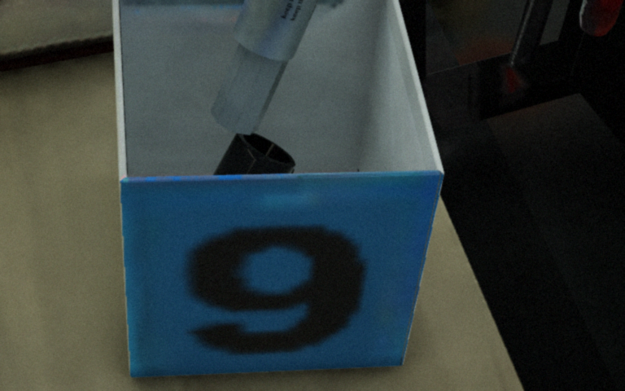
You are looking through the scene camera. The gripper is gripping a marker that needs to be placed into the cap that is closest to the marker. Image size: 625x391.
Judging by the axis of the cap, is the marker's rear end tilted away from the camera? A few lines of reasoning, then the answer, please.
If it were straight, the marker would be seen about 75° from end-on
It's seen about 63° from end-on
Its rear end leans 75 - 63 = 12° toward the camera, so its leading end points away from the camera
Final answer: No

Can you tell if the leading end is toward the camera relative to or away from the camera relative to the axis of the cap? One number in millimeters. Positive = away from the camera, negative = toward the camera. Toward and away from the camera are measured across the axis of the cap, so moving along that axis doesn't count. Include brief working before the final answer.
Leading end at [234, 120], cap at [266, 147]
Gap along the axis ≈ 4.5 mm
Pushed straight in, it lands at [227, 132]
Its miss has a component of 6.2 px toward the camera
Scale that way ≈ 0.8 px/mm
Offset = 6.2 / 0.8 = 7.8 mm
Final answer: -7.8

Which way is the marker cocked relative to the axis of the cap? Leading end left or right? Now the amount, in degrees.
Right, 6 degrees
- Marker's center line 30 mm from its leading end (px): [268, 41]
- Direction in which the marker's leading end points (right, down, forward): [-0.38, 0.79, 0.48]
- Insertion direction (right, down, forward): [-0.50, 0.82, 0.27]
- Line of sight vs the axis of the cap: 75 degrees
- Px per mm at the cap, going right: 3.0
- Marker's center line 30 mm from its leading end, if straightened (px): [280, 40]
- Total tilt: 14 degrees
